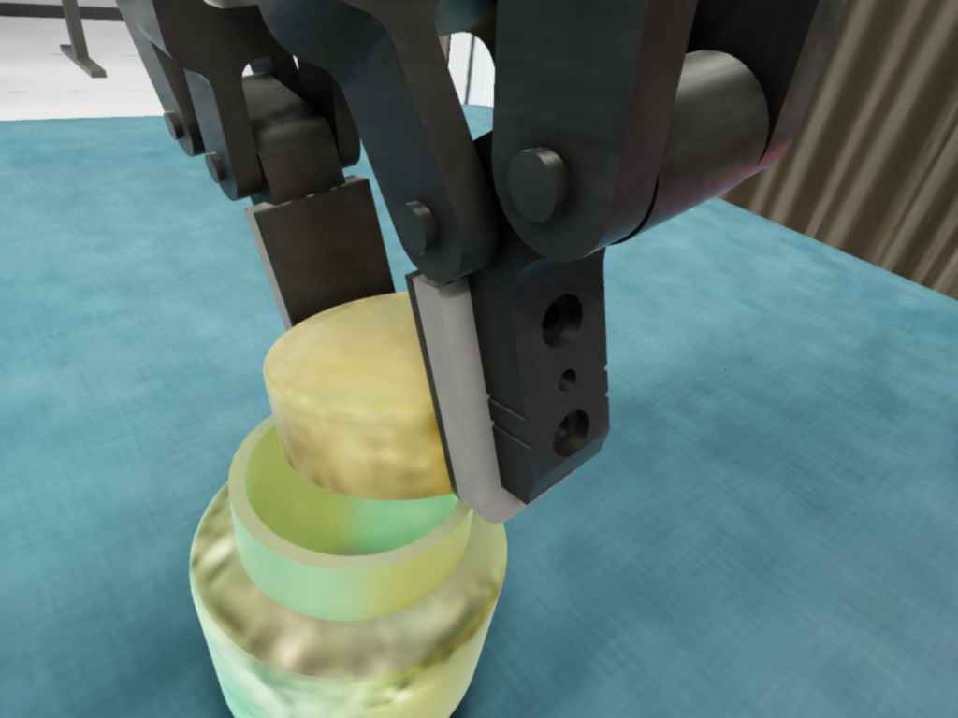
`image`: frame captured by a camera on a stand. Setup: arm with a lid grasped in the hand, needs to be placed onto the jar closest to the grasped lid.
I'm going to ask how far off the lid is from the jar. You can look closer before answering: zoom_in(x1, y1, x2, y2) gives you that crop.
zoom_in(90, 138, 670, 718)
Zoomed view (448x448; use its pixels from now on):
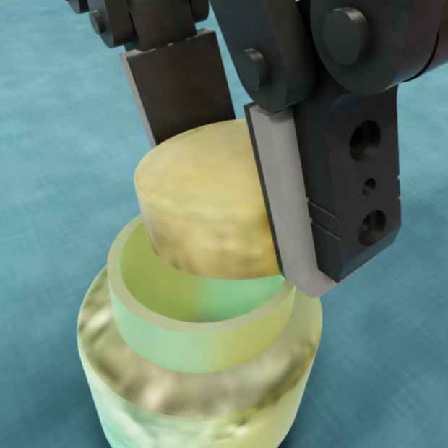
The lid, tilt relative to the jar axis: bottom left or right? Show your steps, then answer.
Bottom at (253, 213)
10 mm back along its center line: (248, 174)
If it were straight, that would be at (256, 178)
The difference has a component of 8.0 px left
At about 4.58 px/mm, that's 8.0 / 4.58 = 1.7 mm
Its back end leans asin(1.7 / 10) = 10° that way, so its bottom points right
Final answer: right
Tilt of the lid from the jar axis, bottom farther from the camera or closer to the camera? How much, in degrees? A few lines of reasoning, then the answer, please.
Bottom at (253, 213)
10 mm back along its center line: (248, 174)
If it were straight, that would be at (256, 178)
The difference has a component of 4.1 px farther from the camera
At about 2.69 px/mm, that's 4.1 / 2.69 = 1.5 mm
Its back end leans asin(1.5 / 10) = 9° that way, so its bottom points closer to the camera
Final answer: closer, 9 degrees
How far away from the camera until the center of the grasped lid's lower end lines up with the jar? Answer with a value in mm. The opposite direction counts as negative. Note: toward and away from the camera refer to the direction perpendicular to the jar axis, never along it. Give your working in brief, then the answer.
Bottom at (253, 213), jar at (207, 253)
Gap along the axis ≈ 7.2 mm
Pushed straight on, it lands at (250, 236)
Its miss has a component of 19.0 px farther from the camera
Scale that way ≈ 3.06 px/mm
Offset = 19.0 / 3.06 = 6.2 mm
Final answer: -6.2
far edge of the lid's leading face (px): (254, 167)
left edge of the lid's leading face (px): (149, 223)
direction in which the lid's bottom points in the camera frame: [0.06, 0.89, 0.45]
